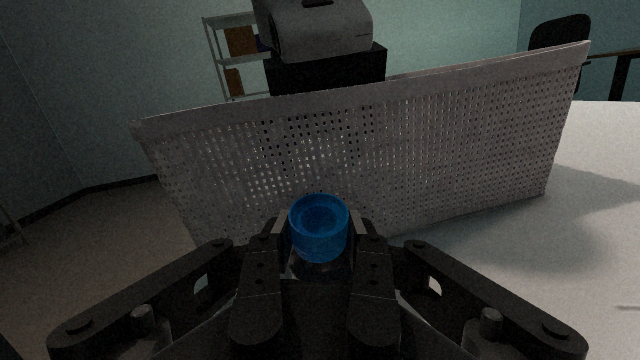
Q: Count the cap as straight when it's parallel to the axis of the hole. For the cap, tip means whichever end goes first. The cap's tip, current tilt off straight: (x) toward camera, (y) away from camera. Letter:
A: y
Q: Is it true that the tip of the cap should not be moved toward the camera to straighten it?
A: No
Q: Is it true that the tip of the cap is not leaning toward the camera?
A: Yes
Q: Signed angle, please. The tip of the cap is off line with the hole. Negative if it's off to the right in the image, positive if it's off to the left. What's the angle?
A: 6.1°
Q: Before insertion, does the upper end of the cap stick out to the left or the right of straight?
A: right
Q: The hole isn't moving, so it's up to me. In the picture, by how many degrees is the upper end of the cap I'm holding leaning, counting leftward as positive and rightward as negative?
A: -6.1°
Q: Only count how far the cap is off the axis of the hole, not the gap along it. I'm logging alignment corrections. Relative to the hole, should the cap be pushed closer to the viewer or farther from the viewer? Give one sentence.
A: It should be pushed farther from the viewer.
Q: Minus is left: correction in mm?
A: 5.8 mm
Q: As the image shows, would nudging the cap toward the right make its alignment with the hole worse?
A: No
